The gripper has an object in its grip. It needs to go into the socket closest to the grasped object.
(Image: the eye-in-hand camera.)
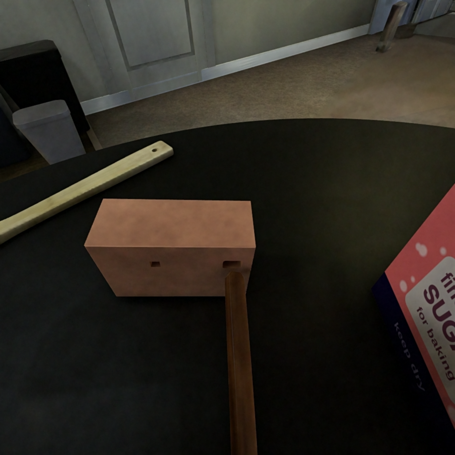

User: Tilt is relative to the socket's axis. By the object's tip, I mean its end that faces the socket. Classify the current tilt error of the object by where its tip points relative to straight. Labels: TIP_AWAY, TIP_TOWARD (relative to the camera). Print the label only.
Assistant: TIP_TOWARD
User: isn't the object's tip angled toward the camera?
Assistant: yes
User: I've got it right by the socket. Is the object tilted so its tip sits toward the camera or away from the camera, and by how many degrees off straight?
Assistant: Tip toward the camera, 5°
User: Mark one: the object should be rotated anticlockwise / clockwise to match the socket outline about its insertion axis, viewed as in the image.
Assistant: anticlockwise
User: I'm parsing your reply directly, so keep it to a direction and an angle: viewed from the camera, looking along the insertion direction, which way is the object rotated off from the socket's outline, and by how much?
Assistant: clockwise 22°
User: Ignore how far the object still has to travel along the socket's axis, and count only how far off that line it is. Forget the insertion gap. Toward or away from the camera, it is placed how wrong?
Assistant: Too far away from the camera
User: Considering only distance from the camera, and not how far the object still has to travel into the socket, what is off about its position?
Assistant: It is too far from the camera
